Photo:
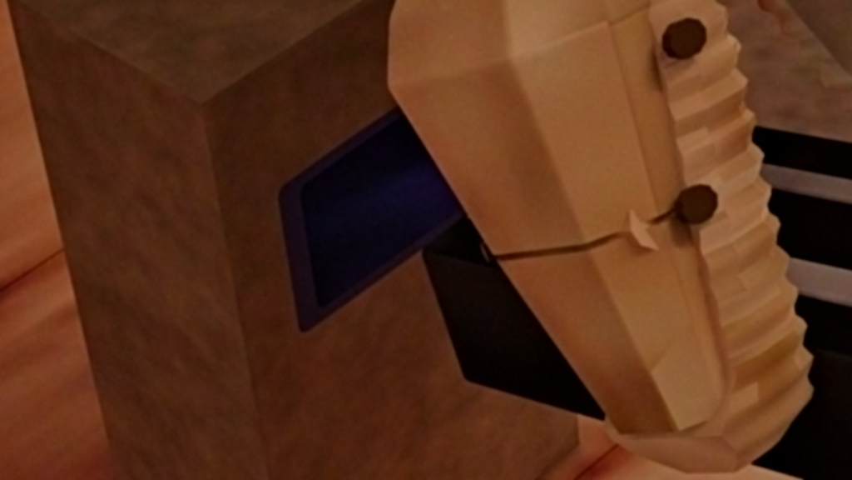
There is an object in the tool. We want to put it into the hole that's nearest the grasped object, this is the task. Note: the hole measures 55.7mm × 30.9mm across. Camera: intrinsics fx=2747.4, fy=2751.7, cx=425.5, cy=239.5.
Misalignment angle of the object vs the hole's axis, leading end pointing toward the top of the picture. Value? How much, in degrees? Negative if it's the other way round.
-11

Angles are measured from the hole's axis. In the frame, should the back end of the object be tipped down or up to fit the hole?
down

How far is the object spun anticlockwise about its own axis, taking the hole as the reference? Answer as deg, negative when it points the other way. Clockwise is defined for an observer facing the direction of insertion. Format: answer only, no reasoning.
1

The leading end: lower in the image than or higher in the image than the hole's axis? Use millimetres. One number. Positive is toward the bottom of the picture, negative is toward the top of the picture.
-1.4

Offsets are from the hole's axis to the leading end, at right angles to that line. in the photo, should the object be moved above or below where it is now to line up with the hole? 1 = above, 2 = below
2

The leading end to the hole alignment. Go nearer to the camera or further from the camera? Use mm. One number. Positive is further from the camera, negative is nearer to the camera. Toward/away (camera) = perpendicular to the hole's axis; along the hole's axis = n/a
1.4

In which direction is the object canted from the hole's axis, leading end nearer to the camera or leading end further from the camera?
Further

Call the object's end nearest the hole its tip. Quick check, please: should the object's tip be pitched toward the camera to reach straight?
Yes
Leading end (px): x=538, y=238
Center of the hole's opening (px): x=412, y=177
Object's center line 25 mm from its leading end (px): x=635, y=260
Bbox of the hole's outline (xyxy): [298, 45, 516, 311]
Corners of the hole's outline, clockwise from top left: x=298, y=186, x=505, y=45, x=516, y=169, x=318, y=311
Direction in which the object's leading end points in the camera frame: [-0.67, -0.16, 0.72]
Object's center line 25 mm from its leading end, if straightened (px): x=639, y=293
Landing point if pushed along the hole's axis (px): x=412, y=169
